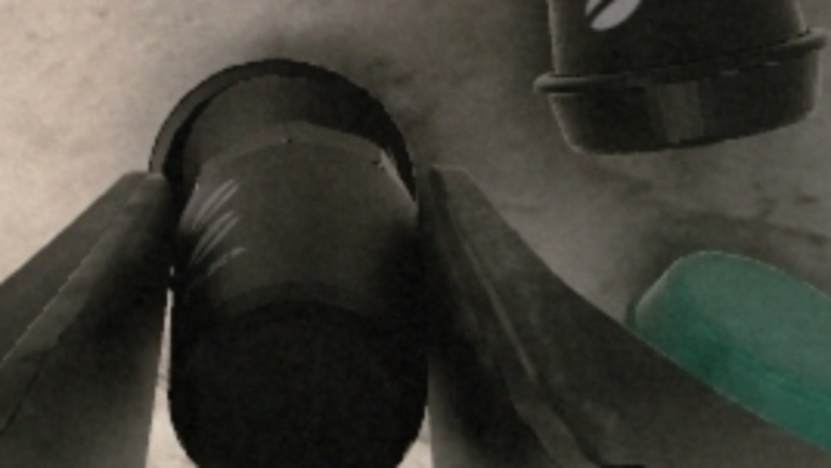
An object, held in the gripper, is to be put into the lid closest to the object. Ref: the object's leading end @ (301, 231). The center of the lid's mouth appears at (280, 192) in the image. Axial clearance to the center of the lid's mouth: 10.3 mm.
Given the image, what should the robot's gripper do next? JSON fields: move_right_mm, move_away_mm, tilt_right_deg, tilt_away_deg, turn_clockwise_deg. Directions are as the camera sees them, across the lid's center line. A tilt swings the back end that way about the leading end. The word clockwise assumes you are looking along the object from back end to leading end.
{"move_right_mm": -4.1, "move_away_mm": -0.6, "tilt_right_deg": -6, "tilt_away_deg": -3, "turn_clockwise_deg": 0}
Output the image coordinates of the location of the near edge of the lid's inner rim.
(316, 80)
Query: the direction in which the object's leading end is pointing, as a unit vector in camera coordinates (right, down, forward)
[-0.05, -0.30, 0.95]
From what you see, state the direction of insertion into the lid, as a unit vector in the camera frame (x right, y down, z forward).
[0.03, -0.21, 0.98]
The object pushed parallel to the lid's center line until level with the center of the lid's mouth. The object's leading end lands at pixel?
(308, 205)
